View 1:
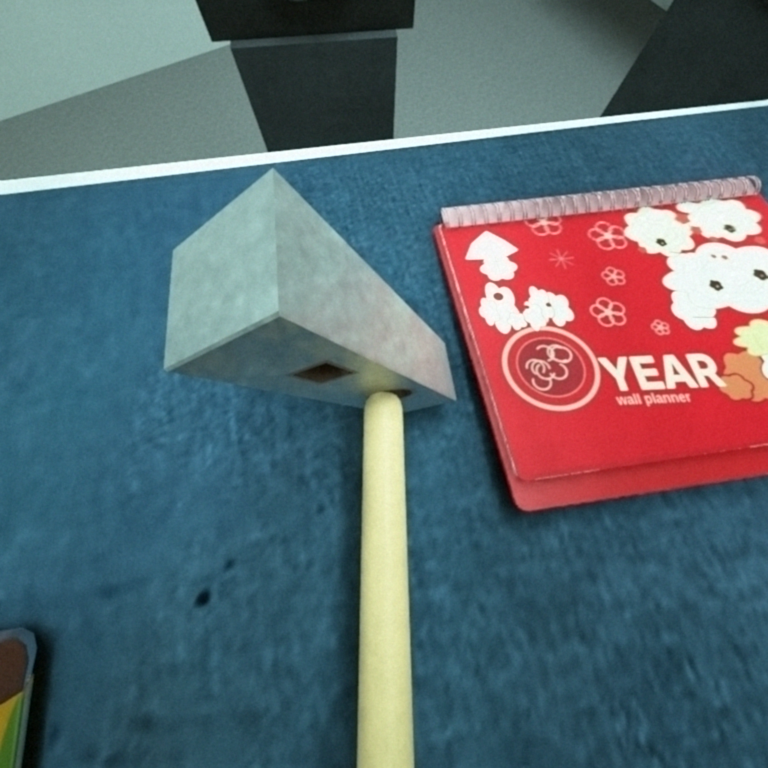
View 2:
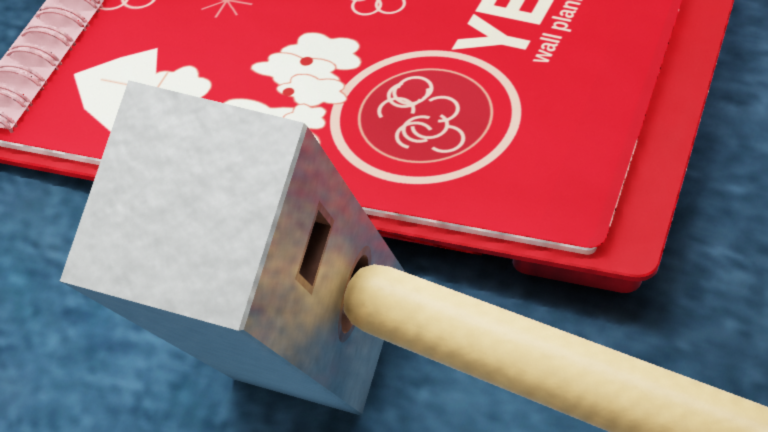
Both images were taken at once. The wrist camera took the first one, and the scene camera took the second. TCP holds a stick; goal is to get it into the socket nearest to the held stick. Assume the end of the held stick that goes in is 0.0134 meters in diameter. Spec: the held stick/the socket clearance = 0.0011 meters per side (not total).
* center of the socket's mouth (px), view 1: [392, 395]
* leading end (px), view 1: [383, 393]
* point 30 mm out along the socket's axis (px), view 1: [404, 478]
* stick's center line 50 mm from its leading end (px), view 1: [384, 551]
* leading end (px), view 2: [349, 288]
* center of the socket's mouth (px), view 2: [355, 294]
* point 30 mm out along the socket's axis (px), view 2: [505, 334]
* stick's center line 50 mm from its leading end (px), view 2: [598, 385]
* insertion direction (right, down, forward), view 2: [-0.95, -0.24, 0.21]
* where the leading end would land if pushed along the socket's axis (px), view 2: [348, 288]
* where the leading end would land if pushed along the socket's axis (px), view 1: [383, 392]
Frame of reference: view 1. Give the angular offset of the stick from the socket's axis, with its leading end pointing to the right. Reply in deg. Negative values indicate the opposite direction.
7
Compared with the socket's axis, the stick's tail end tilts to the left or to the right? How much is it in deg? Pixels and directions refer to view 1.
left, 7°
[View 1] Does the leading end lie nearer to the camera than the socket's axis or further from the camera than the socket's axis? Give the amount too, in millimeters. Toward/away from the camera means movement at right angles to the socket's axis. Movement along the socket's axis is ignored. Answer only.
nearer, 6 mm
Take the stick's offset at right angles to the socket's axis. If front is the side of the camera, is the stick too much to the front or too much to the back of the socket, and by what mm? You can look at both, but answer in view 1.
Too much to the front, 6 mm.
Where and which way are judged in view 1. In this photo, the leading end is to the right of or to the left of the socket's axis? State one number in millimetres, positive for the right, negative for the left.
-3
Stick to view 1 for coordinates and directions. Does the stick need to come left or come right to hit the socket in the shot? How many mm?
Right, 3 mm
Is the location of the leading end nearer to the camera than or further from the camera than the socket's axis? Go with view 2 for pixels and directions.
nearer
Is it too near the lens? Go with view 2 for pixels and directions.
Yes
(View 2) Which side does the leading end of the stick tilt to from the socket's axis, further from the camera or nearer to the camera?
further
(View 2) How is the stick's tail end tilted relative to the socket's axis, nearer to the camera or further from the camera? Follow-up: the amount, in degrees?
nearer, 4°
